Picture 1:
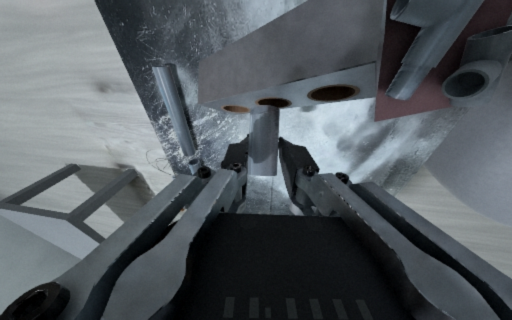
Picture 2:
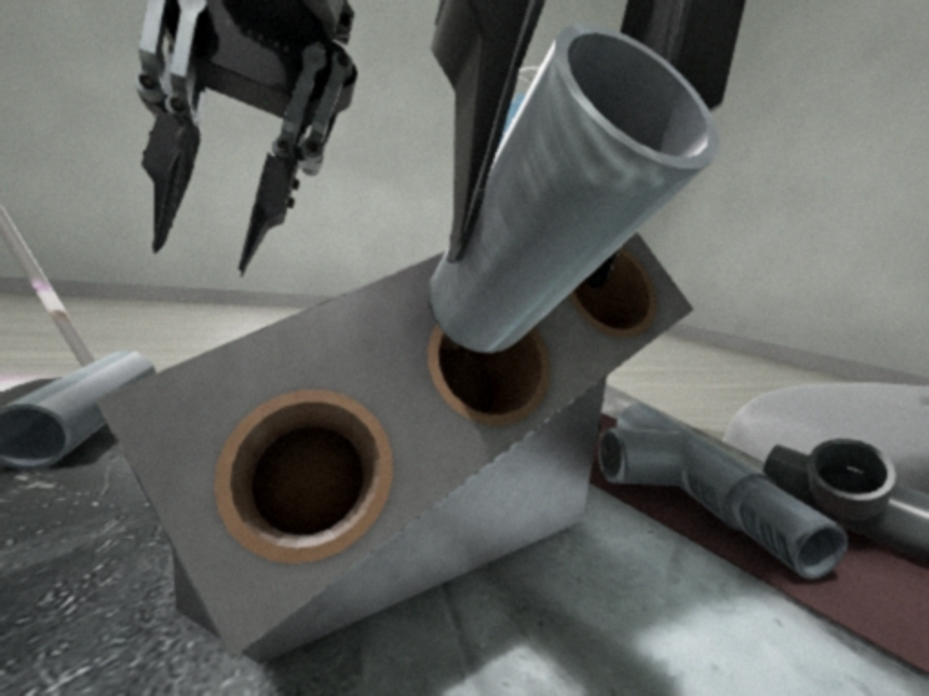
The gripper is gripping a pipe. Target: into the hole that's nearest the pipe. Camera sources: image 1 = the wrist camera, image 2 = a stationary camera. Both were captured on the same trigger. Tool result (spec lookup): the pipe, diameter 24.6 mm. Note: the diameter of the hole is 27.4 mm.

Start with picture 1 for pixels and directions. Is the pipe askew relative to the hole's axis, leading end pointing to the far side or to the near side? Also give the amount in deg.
Far side, 5 degrees
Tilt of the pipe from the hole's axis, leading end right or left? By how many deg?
Left, 1 degree
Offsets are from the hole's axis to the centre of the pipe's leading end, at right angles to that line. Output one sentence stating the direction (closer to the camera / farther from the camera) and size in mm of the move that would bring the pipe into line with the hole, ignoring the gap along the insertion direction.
Move it 10.0 mm farther from the camera.
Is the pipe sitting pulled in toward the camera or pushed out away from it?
Pulled in toward the camera, 10.0 mm.
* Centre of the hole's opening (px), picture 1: (273, 103)
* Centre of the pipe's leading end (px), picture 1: (264, 110)
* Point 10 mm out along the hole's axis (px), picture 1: (272, 114)
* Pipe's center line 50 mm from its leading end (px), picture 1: (262, 170)
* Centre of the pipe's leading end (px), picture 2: (478, 303)
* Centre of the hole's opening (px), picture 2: (492, 359)
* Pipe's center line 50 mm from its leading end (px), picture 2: (623, 115)
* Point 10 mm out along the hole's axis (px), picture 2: (508, 346)
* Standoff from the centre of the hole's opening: 8.9 mm
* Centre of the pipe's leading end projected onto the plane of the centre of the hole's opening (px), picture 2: (466, 318)
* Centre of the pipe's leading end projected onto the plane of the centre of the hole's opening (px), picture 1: (265, 99)
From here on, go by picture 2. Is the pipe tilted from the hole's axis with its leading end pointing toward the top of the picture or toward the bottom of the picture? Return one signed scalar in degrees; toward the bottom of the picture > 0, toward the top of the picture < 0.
5
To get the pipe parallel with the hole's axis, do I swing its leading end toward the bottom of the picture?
No
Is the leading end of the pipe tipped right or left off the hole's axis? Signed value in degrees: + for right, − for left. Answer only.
-1
